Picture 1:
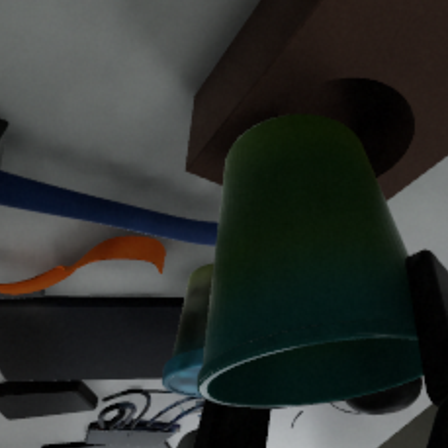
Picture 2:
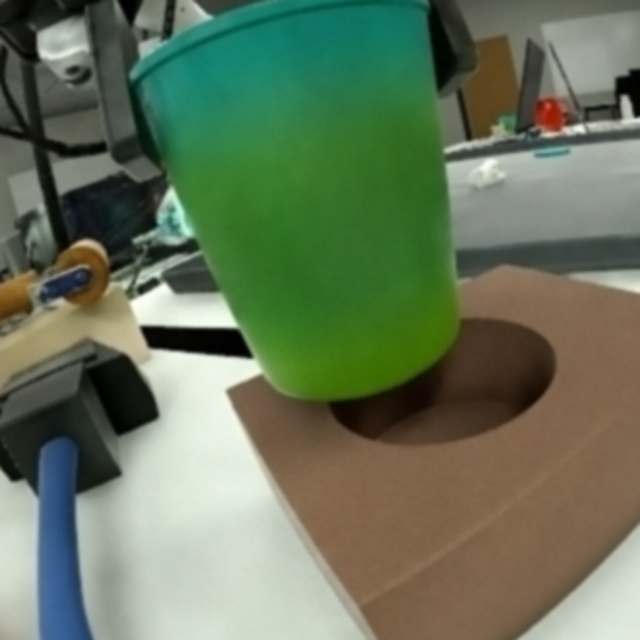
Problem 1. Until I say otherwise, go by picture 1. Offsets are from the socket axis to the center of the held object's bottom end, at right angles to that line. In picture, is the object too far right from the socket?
No
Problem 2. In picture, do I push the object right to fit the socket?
Yes
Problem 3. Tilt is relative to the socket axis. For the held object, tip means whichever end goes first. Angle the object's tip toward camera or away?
away
